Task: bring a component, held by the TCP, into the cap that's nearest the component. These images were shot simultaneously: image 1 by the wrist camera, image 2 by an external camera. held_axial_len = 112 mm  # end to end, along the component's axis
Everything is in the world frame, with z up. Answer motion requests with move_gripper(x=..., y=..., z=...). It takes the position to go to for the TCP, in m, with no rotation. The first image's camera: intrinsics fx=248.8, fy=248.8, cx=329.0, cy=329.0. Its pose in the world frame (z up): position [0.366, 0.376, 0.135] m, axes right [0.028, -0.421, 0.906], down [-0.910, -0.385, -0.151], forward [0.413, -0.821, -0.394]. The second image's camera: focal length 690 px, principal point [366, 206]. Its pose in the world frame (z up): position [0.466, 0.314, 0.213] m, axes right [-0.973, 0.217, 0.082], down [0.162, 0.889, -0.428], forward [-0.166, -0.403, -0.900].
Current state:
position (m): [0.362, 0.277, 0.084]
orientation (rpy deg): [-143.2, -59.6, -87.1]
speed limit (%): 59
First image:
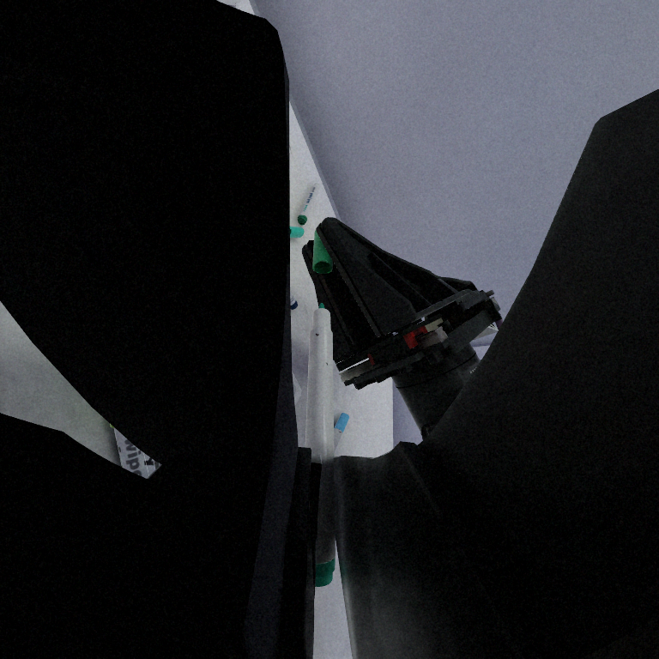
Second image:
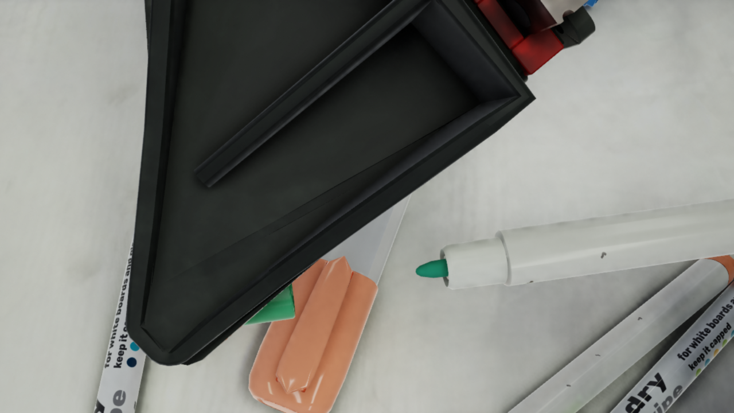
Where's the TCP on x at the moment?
0.362 m
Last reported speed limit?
59%
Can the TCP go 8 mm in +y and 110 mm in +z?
move_gripper(x=0.362, y=0.285, z=0.194)
